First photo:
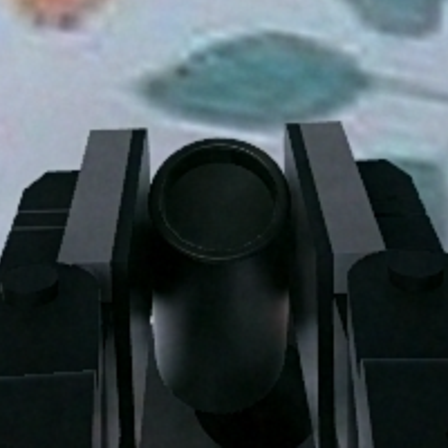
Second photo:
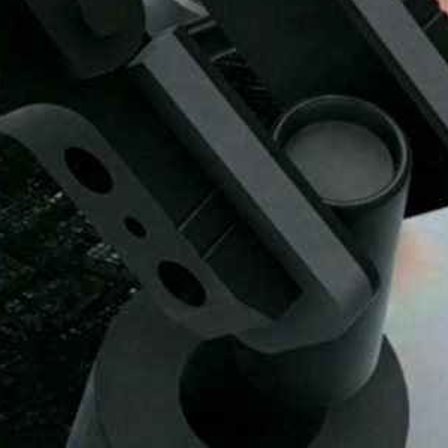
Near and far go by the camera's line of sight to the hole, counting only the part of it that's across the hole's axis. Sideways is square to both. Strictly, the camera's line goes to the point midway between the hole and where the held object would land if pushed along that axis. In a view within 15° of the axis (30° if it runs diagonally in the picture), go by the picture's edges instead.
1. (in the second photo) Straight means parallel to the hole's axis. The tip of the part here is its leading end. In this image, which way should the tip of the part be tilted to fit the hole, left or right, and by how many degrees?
Left, 7.8 degrees
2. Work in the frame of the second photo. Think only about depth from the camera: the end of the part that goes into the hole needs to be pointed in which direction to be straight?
Away from the camera
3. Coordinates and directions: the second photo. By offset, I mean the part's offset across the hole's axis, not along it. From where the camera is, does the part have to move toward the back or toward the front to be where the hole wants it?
front
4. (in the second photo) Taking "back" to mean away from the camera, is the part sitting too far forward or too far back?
too far back
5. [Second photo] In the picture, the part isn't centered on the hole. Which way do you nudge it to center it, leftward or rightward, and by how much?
Leftward, 3.1 mm
